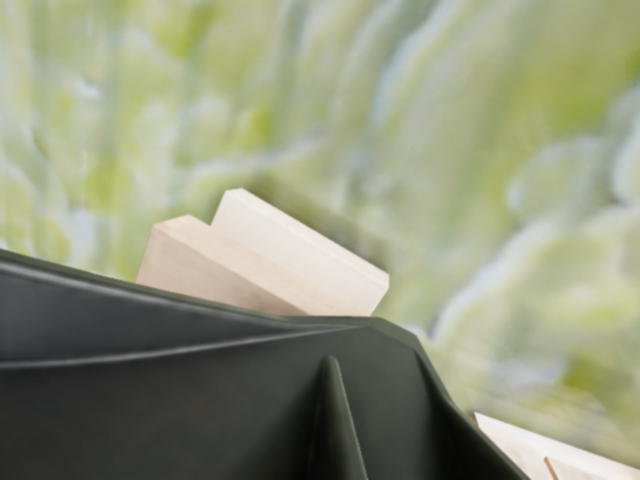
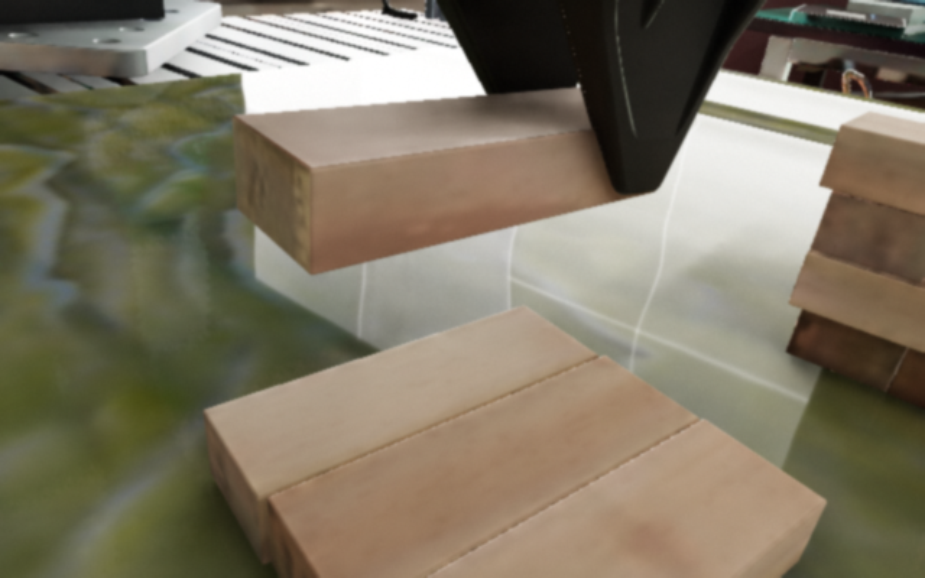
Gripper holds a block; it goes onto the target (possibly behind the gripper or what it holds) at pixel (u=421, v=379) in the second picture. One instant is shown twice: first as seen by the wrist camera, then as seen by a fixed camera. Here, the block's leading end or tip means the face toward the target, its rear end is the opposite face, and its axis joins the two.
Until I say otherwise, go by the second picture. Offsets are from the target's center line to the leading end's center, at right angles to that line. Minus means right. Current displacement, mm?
-6.3 mm
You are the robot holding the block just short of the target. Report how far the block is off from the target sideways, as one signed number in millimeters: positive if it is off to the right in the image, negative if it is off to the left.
+6.3 mm
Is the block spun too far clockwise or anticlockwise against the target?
anticlockwise
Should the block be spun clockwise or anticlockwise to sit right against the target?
clockwise
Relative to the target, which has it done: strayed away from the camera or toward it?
away
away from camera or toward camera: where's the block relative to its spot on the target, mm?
away from camera, 6.7 mm
